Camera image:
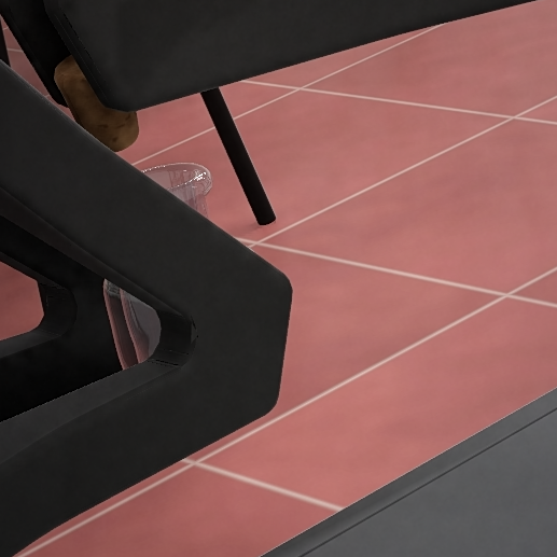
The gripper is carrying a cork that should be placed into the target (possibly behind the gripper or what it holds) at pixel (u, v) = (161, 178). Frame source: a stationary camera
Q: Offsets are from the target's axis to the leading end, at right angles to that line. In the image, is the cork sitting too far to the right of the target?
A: No
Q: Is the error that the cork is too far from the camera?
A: No
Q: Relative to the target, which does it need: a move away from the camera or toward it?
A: away
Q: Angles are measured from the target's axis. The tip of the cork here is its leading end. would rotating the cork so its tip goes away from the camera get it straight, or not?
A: no
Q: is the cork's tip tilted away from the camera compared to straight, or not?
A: yes
